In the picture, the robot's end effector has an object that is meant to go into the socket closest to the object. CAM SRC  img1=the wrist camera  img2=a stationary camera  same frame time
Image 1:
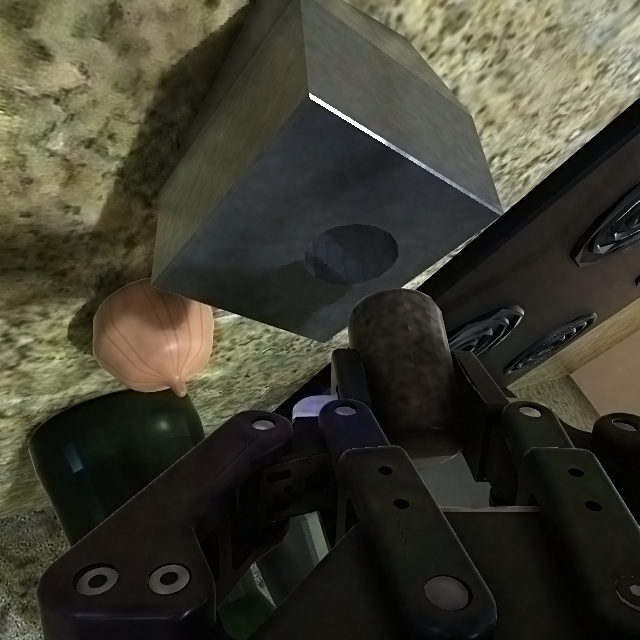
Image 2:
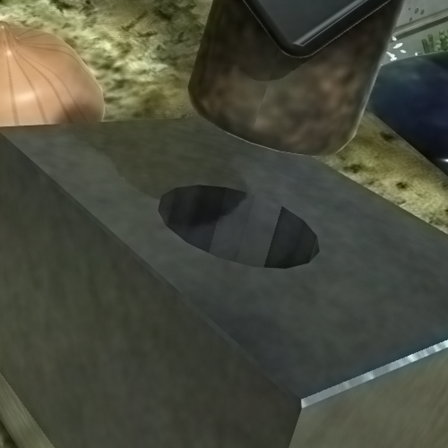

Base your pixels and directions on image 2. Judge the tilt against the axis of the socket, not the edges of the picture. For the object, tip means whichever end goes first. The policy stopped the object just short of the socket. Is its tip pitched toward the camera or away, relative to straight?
Its tip is pitched toward the camera.
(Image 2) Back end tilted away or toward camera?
away
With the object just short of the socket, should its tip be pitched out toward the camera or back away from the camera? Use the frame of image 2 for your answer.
Back away from the camera
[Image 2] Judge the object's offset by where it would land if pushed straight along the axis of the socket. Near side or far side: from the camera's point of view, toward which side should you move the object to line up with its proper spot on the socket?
Far side
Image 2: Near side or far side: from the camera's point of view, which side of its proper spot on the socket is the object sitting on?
Near side
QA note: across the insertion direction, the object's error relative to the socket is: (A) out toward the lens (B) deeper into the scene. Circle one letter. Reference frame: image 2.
A
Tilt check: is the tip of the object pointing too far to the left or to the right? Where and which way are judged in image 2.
left
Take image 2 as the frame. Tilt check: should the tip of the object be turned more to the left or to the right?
right
